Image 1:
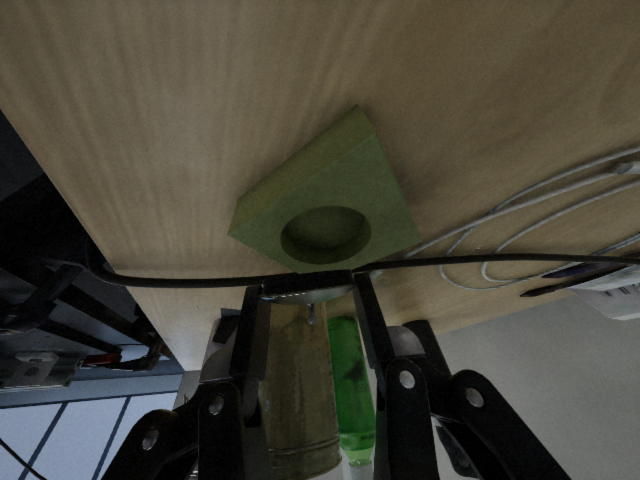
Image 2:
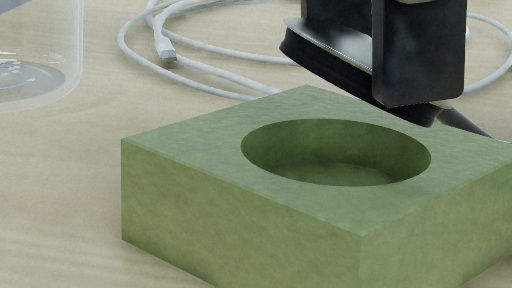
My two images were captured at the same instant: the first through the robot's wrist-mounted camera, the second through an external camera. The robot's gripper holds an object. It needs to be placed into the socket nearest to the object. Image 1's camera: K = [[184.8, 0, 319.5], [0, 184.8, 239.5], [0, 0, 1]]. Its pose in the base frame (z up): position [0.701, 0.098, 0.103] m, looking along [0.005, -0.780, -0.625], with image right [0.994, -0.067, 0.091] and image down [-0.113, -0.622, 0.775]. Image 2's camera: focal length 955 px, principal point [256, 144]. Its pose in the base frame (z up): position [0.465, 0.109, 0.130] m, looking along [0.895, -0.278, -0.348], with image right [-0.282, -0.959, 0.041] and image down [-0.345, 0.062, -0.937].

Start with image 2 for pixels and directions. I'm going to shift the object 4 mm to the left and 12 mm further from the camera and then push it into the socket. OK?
Not yet. Swing the object's tail end 23.5° to the left and 11.3° nearer to the camera, pivoting on its leading end. Then make that move, and push it straight in.
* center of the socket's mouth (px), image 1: [326, 240]
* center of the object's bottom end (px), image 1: [307, 275]
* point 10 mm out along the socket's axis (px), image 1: [328, 254]
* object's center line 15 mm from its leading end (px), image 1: [311, 305]
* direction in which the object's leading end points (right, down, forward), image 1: [-0.12, -0.97, 0.22]
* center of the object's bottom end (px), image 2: [354, 87]
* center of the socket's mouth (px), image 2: [335, 149]
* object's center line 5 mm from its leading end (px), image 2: [363, 70]
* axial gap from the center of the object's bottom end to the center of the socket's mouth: 23 mm
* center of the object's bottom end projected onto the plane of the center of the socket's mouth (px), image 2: [348, 165]
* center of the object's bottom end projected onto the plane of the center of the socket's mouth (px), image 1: [306, 241]
